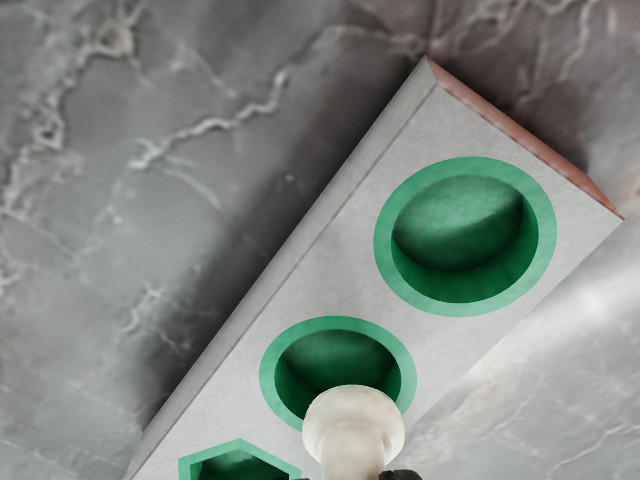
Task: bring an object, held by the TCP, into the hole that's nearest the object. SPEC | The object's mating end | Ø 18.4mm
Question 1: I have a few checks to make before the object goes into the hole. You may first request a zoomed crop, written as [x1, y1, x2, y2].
[210, 190, 500, 480]
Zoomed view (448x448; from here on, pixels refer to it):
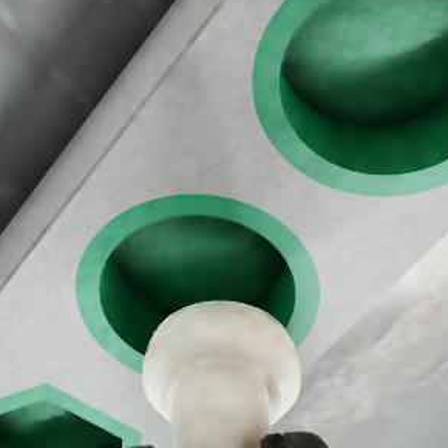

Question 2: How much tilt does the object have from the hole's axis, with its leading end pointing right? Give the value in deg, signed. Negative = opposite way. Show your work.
Leading end at (221, 350)
10 mm back along its center line: (221, 418)
If it were straight, that would be at (220, 414)
The difference has a component of 1.0 px right
At about 9.01 px/mm, that's 1.0 / 9.01 = 0.1 mm
Its tail end leans asin(0.1 / 10) = 1° that way, so its leading end points left
=> -1

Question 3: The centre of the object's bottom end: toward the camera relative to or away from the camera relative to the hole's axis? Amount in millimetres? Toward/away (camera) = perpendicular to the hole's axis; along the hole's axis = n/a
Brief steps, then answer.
Leading end at (221, 350), hole at (196, 295)
Gap along the axis ≈ 3.1 mm
Pushed straight in, it lands at (221, 332)
Its miss has a component of 35.6 px away from the camera
Scale that way ≈ 6.37 px/mm
Offset = 35.6 / 6.37 = 5.6 mm
=> away, 5.6 mm

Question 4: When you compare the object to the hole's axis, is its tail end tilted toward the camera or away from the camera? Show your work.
Leading end at (221, 350)
10 mm back along its center line: (221, 418)
If it were straight, that would be at (220, 414)
The difference has a component of 4.6 px away from the camera
At about 6.54 px/mm, that's 4.6 / 6.54 = 0.7 mm
Its tail end leans asin(0.7 / 10) = 4° that way, so its leading end points toward the camera
=> away
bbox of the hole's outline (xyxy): [98, 214, 295, 369]
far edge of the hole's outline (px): (195, 369)
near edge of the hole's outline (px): (198, 214)
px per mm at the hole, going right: 8.3
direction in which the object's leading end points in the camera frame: [0.04, -0.52, 0.85]
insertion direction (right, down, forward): [0.06, -0.46, 0.89]
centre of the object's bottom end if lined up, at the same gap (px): (196, 313)
